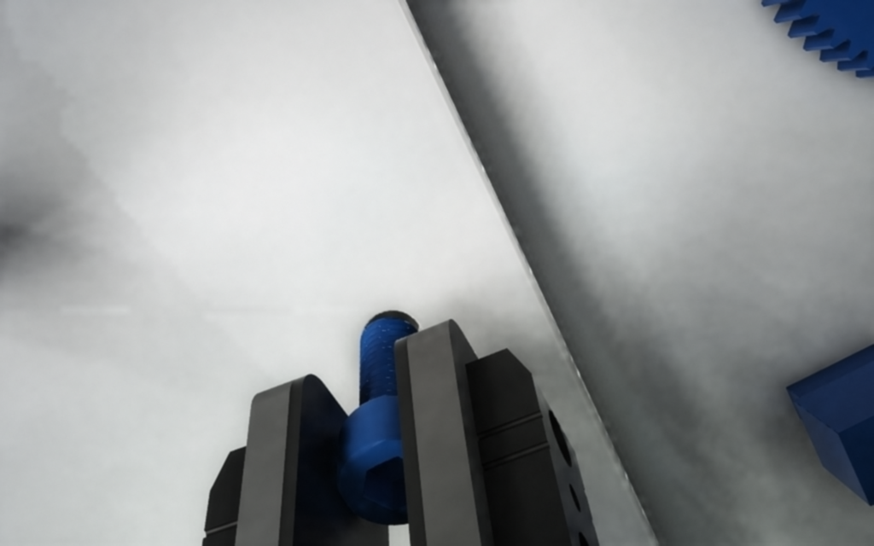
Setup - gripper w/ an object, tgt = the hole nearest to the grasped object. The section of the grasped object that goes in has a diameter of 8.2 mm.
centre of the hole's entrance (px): (392, 340)
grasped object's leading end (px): (390, 340)
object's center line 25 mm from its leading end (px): (394, 465)
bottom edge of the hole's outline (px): (393, 370)
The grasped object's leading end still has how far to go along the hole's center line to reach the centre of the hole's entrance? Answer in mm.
Unclear from nearly end-on: probably 2 to 18 mm. A side view would help.
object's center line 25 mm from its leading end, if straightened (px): (392, 394)
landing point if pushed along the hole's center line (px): (389, 320)
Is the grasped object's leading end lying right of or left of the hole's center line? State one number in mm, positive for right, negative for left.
-0.4
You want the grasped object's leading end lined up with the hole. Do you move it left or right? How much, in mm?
right, 0.4 mm
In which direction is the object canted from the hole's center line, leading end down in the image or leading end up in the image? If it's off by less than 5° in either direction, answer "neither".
up
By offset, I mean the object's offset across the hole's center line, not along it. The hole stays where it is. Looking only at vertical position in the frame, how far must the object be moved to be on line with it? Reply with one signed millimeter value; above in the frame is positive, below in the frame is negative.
-3.1 mm
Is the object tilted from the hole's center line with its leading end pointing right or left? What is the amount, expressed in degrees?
0°
